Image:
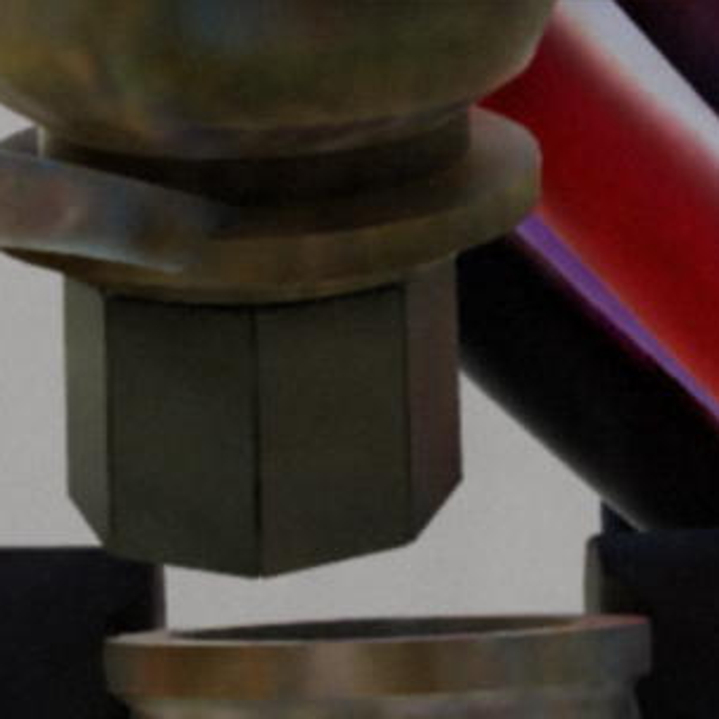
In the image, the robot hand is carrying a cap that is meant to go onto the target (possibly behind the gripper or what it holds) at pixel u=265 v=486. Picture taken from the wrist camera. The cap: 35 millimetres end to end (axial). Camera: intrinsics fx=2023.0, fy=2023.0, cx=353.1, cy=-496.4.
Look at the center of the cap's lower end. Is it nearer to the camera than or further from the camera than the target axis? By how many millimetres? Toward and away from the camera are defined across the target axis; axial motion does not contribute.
further, 2.6 mm
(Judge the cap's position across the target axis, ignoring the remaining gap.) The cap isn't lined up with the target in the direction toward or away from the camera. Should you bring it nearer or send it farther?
Nearer
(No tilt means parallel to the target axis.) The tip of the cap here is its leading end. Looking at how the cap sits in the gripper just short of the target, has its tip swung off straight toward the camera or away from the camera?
Its tip has swung 23° away from the camera.
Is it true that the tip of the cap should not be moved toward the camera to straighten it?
No
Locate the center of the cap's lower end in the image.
(376, 627)
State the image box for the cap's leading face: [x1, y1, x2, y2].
[105, 613, 647, 645]
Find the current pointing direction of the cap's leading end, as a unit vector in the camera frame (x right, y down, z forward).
[-0.03, -0.89, 0.45]
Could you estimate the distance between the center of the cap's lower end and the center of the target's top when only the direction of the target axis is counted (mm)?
6.2 mm
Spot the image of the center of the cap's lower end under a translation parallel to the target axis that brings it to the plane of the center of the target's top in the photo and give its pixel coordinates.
(371, 451)
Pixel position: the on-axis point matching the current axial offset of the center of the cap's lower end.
(270, 669)
